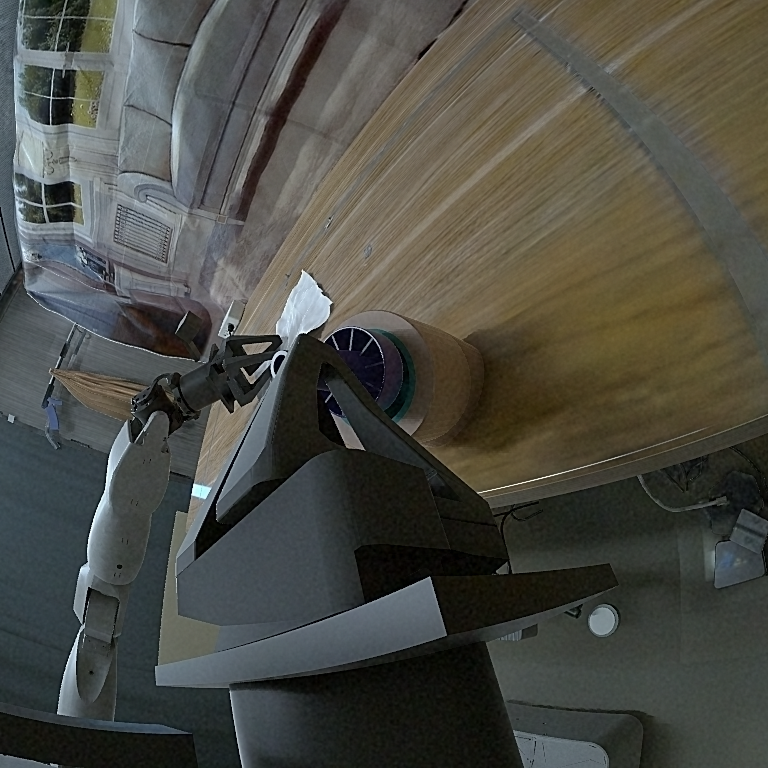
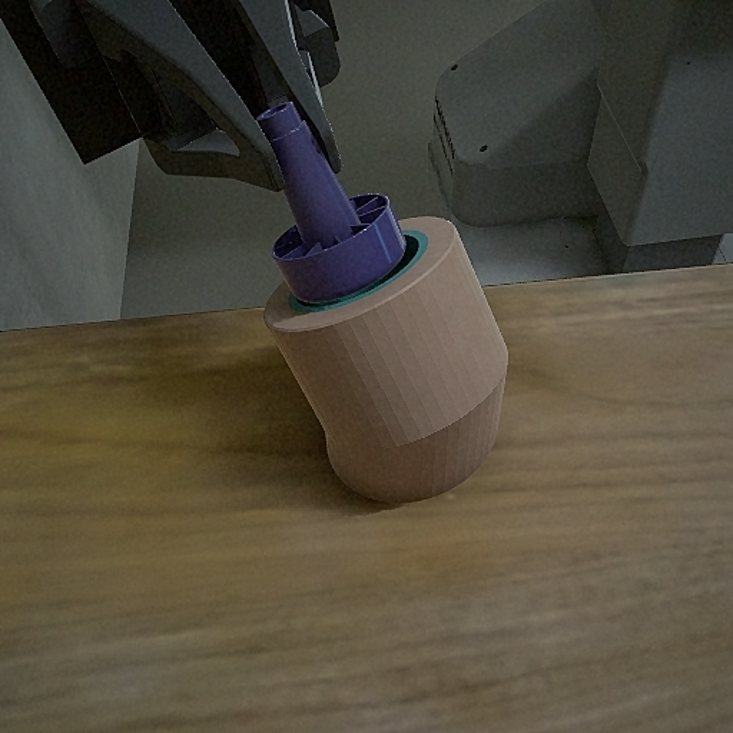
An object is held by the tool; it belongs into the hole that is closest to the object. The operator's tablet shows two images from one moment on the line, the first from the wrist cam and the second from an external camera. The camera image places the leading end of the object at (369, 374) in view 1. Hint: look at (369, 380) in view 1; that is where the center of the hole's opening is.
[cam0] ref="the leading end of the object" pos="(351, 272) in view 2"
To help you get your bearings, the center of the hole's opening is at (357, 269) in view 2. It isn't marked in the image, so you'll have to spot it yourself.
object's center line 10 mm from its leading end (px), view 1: (355, 372)
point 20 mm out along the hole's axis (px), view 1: (339, 379)
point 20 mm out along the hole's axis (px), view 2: (327, 208)
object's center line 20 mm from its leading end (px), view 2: (322, 211)
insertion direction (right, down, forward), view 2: [0.41, 0.81, 0.43]
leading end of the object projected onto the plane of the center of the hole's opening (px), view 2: (352, 274)
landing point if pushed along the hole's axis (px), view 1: (370, 374)
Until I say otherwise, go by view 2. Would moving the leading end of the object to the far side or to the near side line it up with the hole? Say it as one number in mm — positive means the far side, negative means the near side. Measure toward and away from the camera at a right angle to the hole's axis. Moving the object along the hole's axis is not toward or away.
2.2
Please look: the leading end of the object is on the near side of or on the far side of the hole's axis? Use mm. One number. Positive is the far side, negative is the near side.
-2.2
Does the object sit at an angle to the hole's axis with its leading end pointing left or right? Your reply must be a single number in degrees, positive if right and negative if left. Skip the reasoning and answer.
-0.6
